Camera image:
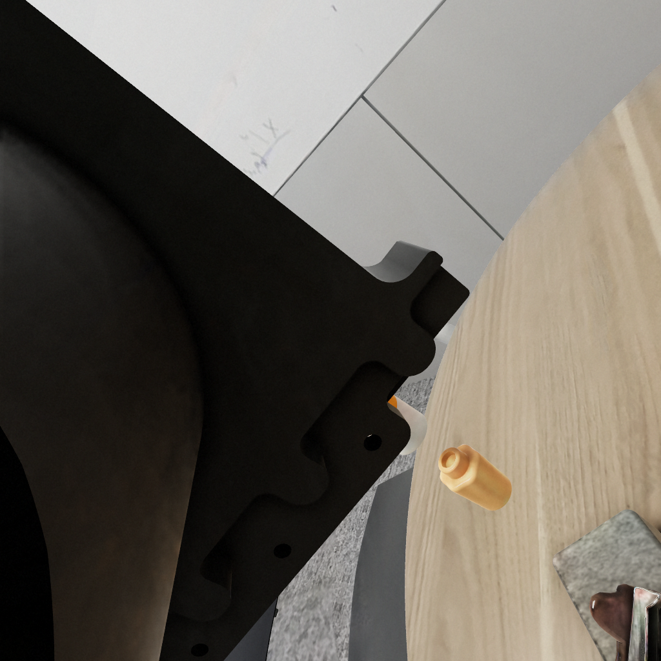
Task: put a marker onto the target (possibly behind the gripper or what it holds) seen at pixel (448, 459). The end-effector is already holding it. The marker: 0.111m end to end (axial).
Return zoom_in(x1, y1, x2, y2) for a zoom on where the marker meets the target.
zoom_in(370, 380, 490, 500)
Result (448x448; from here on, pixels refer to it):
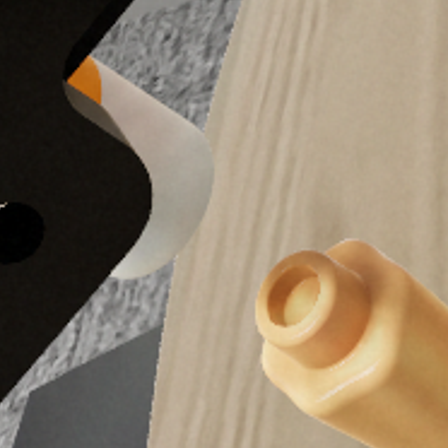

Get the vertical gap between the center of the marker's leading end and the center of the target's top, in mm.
18.2 mm

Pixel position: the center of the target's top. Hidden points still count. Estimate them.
(292, 294)

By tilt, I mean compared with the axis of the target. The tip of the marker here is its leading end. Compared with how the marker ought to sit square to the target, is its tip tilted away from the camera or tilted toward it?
Away from the camera

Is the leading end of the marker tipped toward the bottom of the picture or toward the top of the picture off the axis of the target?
up

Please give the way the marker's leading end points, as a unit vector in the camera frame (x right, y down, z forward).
[0.75, 0.52, 0.40]

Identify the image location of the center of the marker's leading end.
(149, 198)

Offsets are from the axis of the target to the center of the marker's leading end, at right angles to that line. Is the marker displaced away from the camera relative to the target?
Yes
